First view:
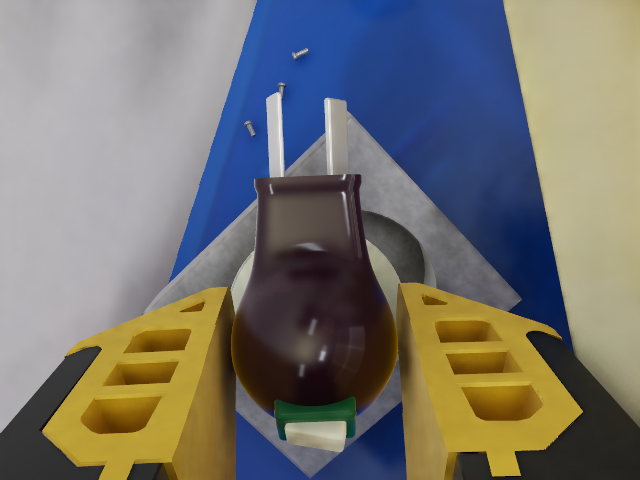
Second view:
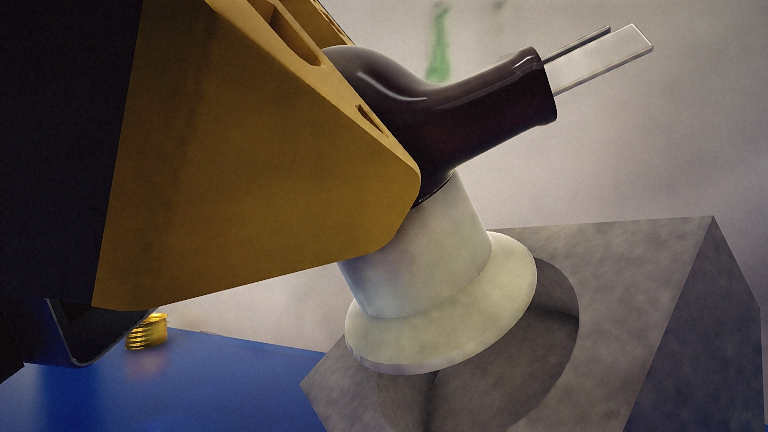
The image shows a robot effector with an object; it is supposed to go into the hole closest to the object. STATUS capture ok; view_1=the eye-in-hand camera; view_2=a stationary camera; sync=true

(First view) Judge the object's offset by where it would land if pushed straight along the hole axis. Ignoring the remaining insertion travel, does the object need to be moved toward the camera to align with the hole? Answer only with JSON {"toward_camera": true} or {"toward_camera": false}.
{"toward_camera": true}
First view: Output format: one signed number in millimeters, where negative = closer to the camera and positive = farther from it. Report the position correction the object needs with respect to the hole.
-2.6
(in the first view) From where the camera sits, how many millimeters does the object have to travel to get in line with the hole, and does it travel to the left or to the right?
9.4 mm, to the right
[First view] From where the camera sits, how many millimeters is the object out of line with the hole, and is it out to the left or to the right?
9.4 mm, to the left
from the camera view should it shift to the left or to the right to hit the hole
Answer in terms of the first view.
to the right
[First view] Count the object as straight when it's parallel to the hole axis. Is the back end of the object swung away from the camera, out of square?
No
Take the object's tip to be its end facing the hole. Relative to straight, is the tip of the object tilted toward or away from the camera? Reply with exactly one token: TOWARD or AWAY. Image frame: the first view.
AWAY
